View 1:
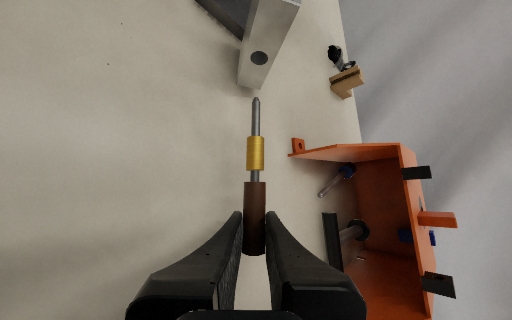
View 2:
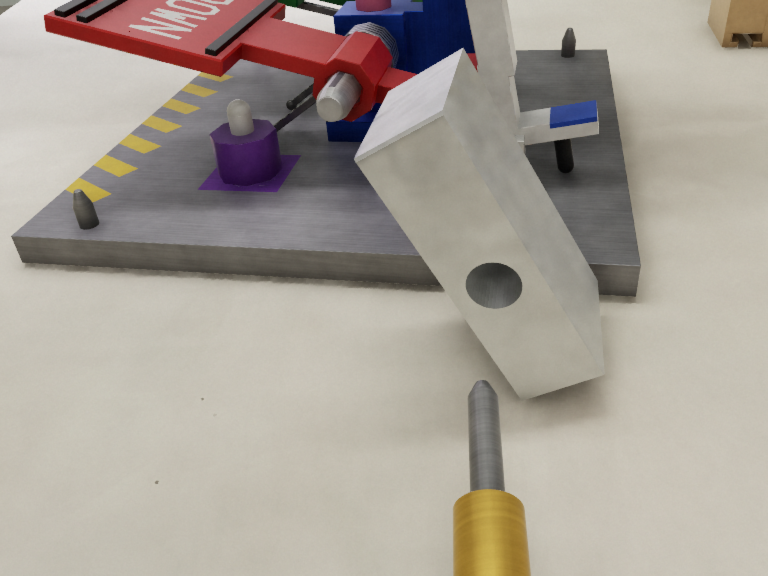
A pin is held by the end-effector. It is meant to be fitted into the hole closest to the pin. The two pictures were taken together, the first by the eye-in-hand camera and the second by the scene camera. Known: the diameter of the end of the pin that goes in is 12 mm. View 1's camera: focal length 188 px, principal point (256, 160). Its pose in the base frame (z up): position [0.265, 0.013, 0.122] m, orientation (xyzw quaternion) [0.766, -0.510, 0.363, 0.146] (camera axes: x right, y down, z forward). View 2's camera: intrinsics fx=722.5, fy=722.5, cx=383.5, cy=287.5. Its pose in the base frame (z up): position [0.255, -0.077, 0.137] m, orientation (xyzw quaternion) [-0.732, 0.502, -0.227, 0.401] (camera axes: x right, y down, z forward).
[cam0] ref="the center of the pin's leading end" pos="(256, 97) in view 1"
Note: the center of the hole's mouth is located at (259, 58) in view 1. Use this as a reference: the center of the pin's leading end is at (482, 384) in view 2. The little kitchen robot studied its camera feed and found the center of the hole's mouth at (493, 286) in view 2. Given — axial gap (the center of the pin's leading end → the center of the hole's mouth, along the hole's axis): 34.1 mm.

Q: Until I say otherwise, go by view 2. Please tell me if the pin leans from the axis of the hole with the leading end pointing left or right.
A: left
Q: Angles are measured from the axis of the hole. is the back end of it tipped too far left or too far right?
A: right
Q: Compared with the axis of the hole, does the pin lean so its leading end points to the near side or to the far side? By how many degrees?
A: near side, 2°
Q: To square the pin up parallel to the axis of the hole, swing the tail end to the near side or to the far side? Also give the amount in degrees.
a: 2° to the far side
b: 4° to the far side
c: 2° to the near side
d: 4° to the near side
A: c
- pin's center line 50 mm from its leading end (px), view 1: (255, 168)
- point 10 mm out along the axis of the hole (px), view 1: (258, 69)
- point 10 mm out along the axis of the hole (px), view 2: (490, 311)
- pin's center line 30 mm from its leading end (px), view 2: (488, 513)
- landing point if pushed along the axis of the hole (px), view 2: (494, 286)
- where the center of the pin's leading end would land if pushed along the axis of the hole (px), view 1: (259, 58)
